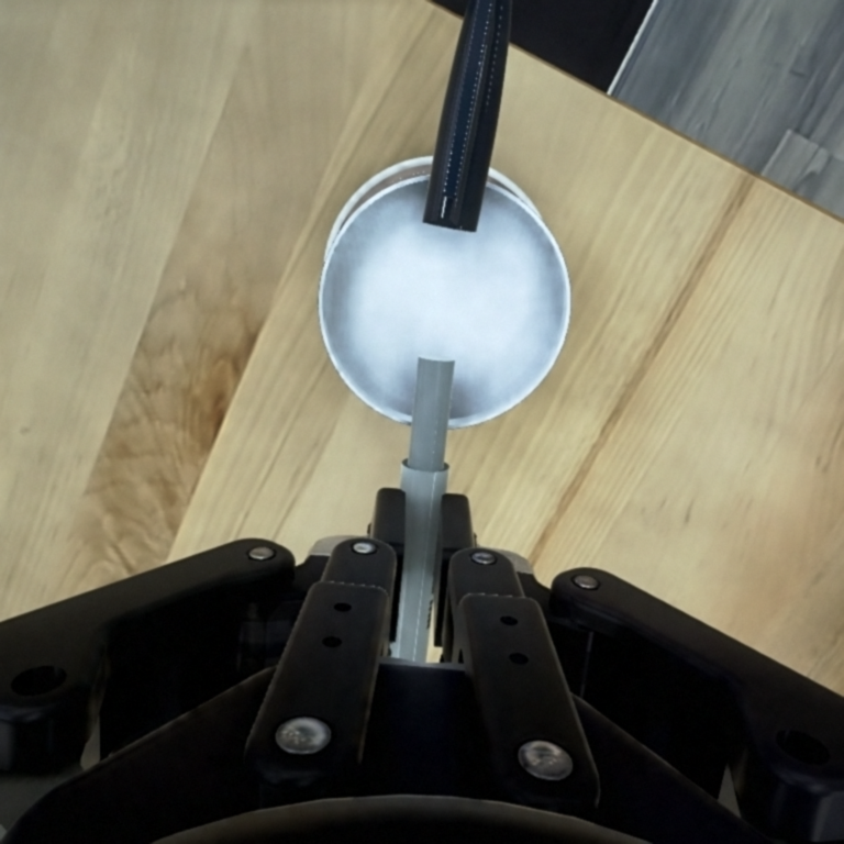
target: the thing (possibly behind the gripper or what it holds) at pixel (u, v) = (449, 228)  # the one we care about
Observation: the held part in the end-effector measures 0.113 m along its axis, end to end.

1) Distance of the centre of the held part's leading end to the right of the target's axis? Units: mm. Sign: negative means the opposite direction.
2.7
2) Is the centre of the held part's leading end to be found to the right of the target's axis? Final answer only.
yes
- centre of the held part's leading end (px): (436, 357)
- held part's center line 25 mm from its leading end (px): (426, 457)
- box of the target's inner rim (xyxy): [426, 223, 471, 232]
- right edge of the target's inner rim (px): (471, 232)
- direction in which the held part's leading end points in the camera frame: [0.10, -0.97, -0.24]
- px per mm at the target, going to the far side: 0.1
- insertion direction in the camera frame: [0.18, -0.95, -0.26]
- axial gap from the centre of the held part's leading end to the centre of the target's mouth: 29.7 mm
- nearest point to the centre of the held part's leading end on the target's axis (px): (425, 357)
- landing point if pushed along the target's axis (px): (460, 230)
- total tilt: 5 deg
